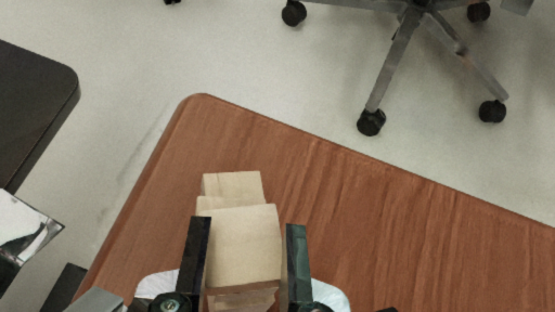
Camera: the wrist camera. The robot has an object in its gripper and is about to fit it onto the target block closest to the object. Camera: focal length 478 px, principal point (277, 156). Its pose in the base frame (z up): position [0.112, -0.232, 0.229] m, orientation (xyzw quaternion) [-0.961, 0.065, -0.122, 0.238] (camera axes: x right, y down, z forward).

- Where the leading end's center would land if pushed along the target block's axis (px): (238, 257)
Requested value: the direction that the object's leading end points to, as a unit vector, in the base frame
[0.09, 0.01, -1.00]
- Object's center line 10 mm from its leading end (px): (241, 246)
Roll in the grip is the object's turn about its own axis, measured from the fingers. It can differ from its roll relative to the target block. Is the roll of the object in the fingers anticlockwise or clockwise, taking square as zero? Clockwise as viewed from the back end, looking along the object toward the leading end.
Anticlockwise
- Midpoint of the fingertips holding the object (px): (246, 239)
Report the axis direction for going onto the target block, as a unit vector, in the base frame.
[0.00, 0.00, -1.00]
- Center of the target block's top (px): (232, 230)
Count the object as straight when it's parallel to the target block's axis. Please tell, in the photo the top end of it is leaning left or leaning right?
left
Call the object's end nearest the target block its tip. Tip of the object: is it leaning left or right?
Right.
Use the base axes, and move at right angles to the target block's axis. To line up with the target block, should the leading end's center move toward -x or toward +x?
-x
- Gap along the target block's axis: 5 mm
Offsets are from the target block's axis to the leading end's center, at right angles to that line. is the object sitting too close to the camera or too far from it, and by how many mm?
too close to the camera, 10 mm
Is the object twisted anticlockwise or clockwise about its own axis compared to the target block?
Anticlockwise
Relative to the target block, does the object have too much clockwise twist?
No.
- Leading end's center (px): (239, 254)
